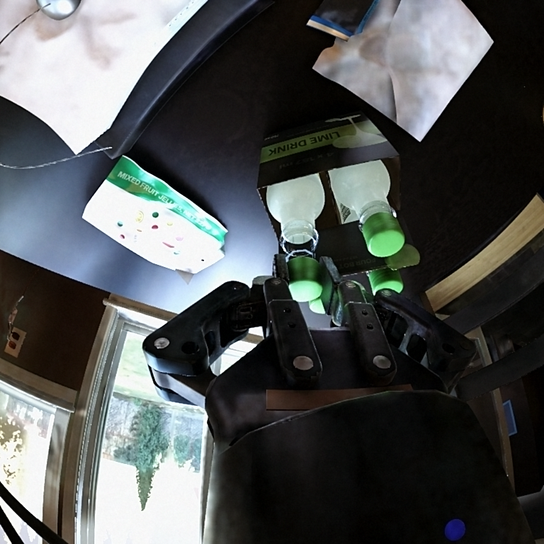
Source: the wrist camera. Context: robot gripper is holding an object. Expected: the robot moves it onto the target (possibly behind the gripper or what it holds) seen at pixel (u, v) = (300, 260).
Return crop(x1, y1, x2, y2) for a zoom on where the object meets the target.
crop(240, 240, 340, 340)
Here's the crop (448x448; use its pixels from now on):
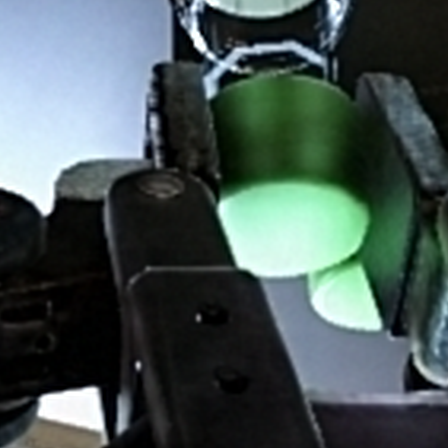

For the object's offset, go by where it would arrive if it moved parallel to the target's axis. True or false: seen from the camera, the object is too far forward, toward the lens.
False

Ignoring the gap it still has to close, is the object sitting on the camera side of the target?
No

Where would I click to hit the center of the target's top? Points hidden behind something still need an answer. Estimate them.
(272, 90)

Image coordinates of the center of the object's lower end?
(276, 129)

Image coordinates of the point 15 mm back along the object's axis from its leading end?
(282, 215)

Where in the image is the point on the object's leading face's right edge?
(364, 122)

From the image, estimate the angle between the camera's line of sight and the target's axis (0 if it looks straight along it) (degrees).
48°

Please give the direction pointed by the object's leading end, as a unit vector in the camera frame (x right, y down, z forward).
[0.01, -0.79, 0.62]

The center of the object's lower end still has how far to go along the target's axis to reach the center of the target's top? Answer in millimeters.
5.4 mm

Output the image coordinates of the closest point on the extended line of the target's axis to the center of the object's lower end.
(274, 118)

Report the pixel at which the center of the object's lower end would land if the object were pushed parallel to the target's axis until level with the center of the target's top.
(274, 101)
